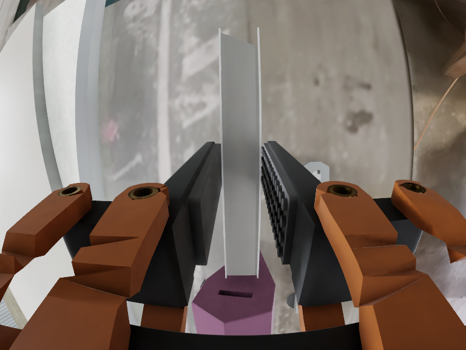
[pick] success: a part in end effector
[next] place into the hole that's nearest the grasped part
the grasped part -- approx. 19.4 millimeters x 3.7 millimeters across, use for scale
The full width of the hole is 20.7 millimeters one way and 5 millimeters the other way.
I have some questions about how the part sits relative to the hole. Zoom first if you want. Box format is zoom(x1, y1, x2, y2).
zoom(150, 170, 320, 340)
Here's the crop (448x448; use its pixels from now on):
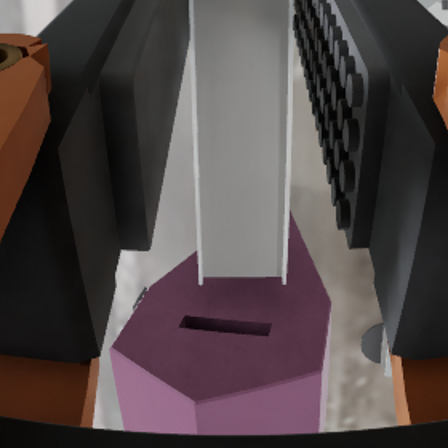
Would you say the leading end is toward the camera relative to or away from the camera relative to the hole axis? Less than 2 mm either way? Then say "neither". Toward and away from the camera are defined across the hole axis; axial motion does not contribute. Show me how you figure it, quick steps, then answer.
Leading end at (242, 280), hole at (225, 326)
Gap along the axis ≈ 10.1 mm
Pushed straight in, it lands at (244, 315)
Its miss has a component of 9.8 px away from the camera
Scale that way ≈ 2.47 px/mm
Offset = 9.8 / 2.47 = 4.0 mm
So: Away
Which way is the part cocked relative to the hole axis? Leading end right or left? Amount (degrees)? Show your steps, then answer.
Leading end at (242, 280)
50 mm back along its center line: (241, 72)
If it were straight, that would be at (233, 65)
The difference has a component of 7.7 px right
At about 5.09 px/mm, that's 7.7 / 5.09 = 1.5 mm
Its rear end leans asin(1.5 / 50) = 2° that way, so its leading end points left
So: Left, 2°
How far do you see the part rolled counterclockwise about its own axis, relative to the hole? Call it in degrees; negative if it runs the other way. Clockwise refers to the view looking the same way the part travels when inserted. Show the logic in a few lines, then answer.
Across its leading end, its midline runs from (199, 279) to (285, 279)
Matched to the hole, that would run from (200, 274) to (285, 284)
So it's rolled about 12° counterclockwise
So: 12
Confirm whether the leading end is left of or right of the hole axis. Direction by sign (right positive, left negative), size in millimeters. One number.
4.4
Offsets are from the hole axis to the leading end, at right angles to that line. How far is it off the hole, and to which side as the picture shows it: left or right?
4.4 mm to the right
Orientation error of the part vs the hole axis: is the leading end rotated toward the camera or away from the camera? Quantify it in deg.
Away, 6°
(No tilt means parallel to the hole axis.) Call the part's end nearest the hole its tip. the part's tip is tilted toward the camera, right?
no
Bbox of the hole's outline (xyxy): [178, 315, 272, 336]
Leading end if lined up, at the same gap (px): (223, 290)
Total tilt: 6°
